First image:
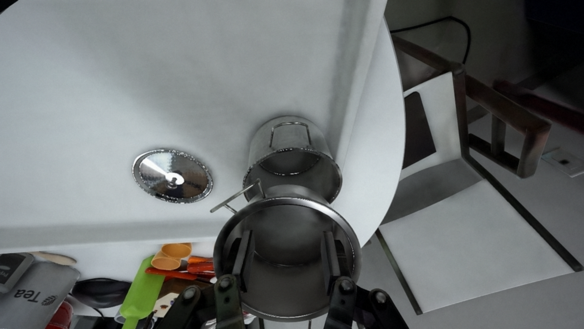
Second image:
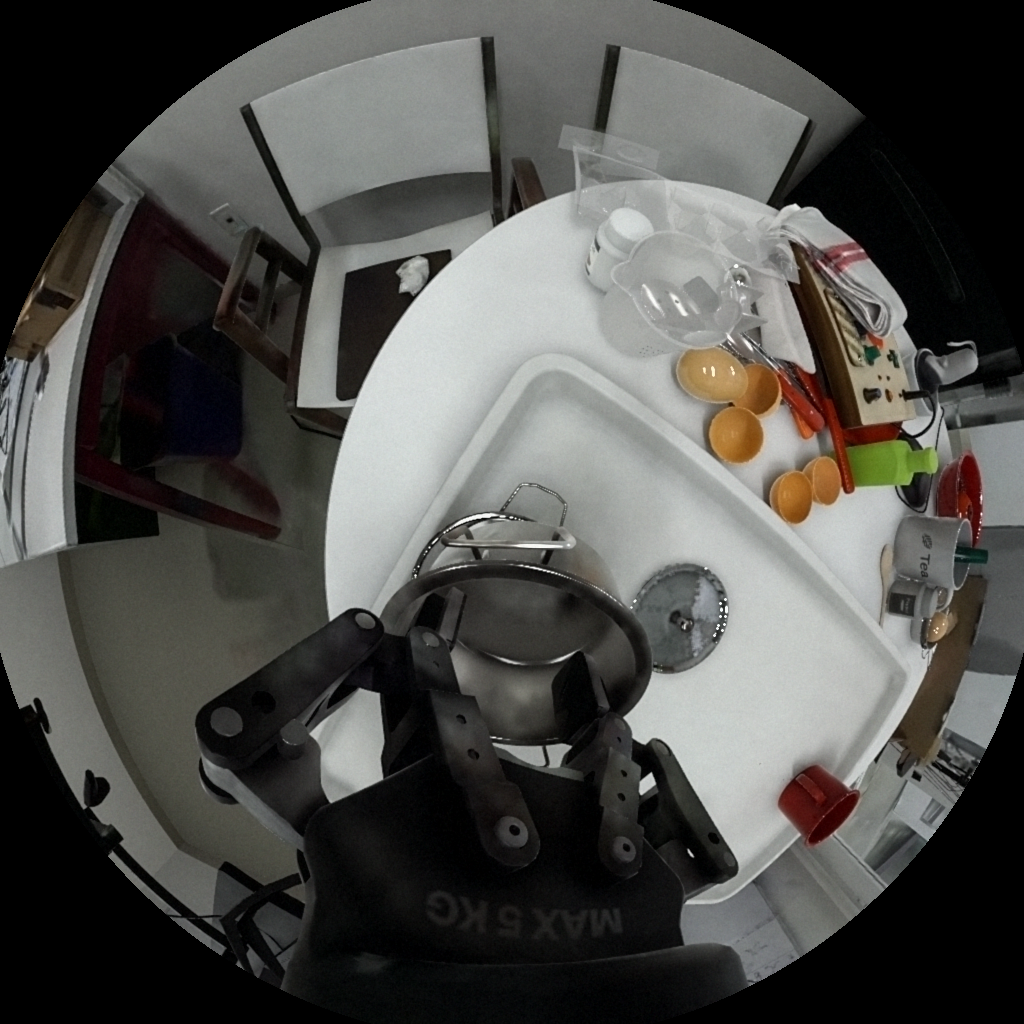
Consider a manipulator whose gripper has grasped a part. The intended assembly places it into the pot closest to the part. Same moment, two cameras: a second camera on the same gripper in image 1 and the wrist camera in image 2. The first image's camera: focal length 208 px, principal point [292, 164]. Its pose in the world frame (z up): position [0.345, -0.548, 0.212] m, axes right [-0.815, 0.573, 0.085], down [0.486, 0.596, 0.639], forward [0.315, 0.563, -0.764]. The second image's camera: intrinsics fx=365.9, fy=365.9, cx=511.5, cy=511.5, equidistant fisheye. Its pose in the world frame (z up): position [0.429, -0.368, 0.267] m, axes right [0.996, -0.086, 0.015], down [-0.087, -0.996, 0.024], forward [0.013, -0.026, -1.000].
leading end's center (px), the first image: [288, 228]
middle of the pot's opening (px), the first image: [293, 189]
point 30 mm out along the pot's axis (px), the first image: [296, 214]
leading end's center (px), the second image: [522, 602]
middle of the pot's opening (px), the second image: [494, 600]
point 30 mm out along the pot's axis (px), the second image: [493, 617]
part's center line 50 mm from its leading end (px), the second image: [507, 691]
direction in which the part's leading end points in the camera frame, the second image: [0.13, -0.42, 0.90]
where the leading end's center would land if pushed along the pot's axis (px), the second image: [519, 585]
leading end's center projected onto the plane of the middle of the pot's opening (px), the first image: [286, 199]
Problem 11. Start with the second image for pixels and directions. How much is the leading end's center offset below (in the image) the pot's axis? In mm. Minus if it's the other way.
-8
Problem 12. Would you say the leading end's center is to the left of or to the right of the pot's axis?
right
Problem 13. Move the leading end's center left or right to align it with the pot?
left
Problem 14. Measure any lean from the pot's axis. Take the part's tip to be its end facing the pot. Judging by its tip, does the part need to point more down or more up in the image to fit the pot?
down
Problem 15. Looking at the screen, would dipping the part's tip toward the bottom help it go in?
Yes
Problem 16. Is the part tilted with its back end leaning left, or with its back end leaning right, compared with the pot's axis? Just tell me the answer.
left
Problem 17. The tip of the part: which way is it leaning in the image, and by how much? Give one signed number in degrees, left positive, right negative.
-8°
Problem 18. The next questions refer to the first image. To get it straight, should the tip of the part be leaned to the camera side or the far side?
Lean it 25° to the camera side.
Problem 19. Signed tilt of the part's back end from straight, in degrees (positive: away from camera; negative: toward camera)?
-25°
